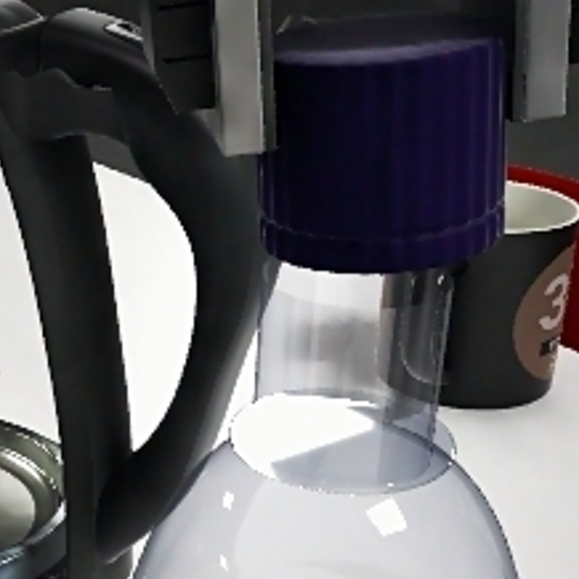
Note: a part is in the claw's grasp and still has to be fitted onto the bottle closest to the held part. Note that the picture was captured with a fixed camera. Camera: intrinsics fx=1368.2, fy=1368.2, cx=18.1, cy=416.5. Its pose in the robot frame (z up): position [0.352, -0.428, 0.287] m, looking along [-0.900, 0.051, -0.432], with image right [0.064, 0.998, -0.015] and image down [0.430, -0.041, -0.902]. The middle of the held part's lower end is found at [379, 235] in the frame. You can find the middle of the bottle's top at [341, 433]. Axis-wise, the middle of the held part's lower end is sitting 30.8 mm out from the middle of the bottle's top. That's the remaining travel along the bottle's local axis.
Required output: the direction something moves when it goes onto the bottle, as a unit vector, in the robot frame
[0.00, 0.00, -1.00]

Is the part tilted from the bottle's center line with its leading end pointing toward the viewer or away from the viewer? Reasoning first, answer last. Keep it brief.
Leading end at [379, 235]
20 mm back along its center line: [377, 76]
If it were straight, that would be at [395, 75]
The difference has a component of 1.0 px toward the viewer
At about 1.71 px/mm, that's 1.0 / 1.71 = 0.6 mm
Its tail end leans asin(0.6 / 20) = 2° that way, so its leading end points away from the viewer
=> Away

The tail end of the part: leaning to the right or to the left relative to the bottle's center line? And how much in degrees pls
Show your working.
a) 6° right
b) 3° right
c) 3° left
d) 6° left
Leading end at [379, 235]
20 mm back along its center line: [377, 76]
If it were straight, that would be at [395, 75]
The difference has a component of 18.2 px to the left
At about 8.6 px/mm, that's 18.2 / 8.6 = 2.1 mm
Its tail end leans asin(2.1 / 20) = 6° that way, so its leading end points to the right
=> d

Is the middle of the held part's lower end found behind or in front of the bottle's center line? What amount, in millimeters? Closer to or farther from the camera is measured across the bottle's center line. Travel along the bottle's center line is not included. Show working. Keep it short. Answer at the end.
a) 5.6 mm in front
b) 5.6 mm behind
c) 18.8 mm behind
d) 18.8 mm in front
Leading end at [379, 235], bottle at [341, 433]
Gap along the axis ≈ 30.8 mm
Pushed straight on, it lands at [357, 452]
Its miss has a component of 17.8 px toward the viewer
Scale that way ≈ 3.19 px/mm
Offset = 17.8 / 3.19 = 5.6 mm
=> a

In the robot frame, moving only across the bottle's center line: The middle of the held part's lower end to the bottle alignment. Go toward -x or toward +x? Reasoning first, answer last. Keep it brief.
Move to the right ≈ -2.4 mm, along [0.32, 0.95, 0.00]
Move away from the viewer ≈ 5.6 mm, along [-0.95, 0.32, 0.00]
x: -2.4 × 0.32 + 5.6 × -0.95 = -6.1 mm
=> -x

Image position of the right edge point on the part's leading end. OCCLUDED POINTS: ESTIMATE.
[505, 231]

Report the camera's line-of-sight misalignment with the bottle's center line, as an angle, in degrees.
64°

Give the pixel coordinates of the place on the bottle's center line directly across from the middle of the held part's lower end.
[361, 221]
